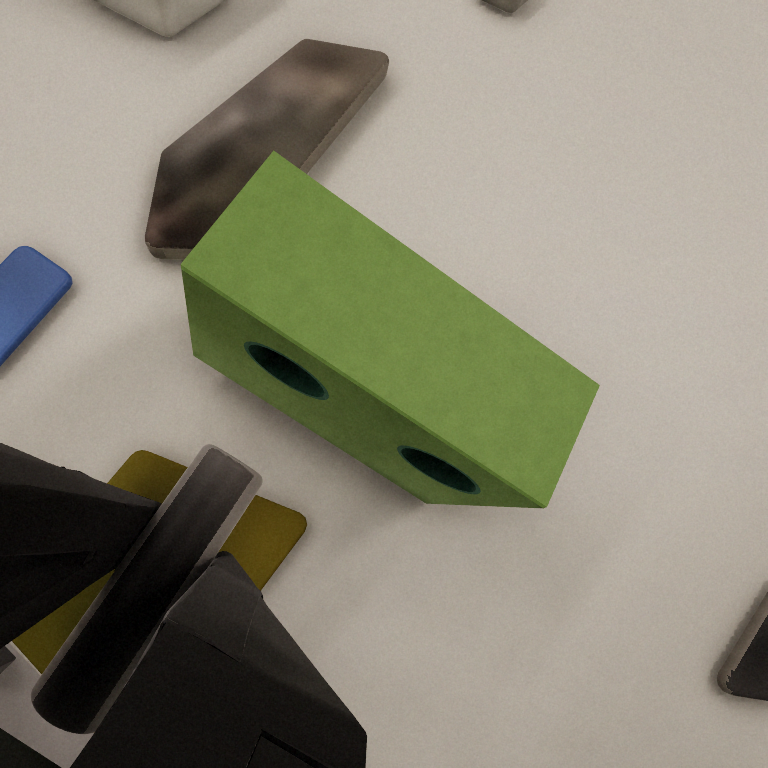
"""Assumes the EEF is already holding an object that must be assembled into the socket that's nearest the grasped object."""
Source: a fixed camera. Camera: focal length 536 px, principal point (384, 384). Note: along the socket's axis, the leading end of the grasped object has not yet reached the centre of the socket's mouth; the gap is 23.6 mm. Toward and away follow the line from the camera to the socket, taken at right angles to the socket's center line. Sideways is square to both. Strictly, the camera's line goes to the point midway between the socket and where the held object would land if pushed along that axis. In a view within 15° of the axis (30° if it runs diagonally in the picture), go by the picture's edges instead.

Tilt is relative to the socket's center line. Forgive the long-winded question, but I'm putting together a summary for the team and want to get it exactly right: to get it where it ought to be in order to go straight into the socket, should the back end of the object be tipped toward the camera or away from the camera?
Toward

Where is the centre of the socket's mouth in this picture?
(286, 372)

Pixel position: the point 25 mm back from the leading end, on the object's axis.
(170, 557)

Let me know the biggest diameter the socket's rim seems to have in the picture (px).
90 px

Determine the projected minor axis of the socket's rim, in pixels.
22 px

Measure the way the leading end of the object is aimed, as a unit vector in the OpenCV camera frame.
[0.50, -0.82, 0.29]

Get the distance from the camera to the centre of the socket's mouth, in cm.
13.2 cm

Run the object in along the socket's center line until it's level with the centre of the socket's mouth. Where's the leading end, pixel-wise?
(291, 376)

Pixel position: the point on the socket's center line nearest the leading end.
(230, 455)

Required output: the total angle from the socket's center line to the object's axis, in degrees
2 degrees
